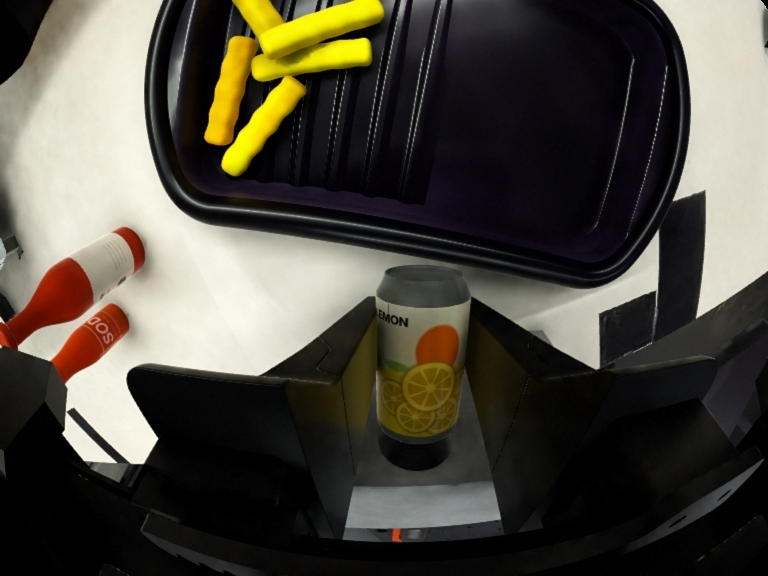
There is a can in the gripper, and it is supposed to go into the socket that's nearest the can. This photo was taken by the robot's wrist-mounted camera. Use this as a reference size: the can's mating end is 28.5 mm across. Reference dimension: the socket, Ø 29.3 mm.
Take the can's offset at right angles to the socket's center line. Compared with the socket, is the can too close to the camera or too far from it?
Too close

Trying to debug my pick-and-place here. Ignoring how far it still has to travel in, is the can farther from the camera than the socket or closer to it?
Closer

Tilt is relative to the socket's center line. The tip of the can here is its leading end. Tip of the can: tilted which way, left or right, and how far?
2° to the right

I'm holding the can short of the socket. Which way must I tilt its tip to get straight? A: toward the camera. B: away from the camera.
B

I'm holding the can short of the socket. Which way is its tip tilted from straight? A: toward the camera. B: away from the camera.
A

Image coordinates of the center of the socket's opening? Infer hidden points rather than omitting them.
(415, 439)

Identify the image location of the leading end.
(417, 419)

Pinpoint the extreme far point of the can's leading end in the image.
(419, 398)

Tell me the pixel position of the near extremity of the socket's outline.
(411, 470)

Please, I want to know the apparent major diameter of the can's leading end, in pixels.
79 px

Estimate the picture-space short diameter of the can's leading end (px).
48 px

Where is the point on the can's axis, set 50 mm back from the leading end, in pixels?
(423, 281)

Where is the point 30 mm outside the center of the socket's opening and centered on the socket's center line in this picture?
(422, 385)

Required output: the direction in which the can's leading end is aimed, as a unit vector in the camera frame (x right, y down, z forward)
[0.00, 0.97, 0.25]

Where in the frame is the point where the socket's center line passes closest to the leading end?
(418, 415)

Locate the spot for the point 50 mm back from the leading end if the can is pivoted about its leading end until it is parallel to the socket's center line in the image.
(429, 295)
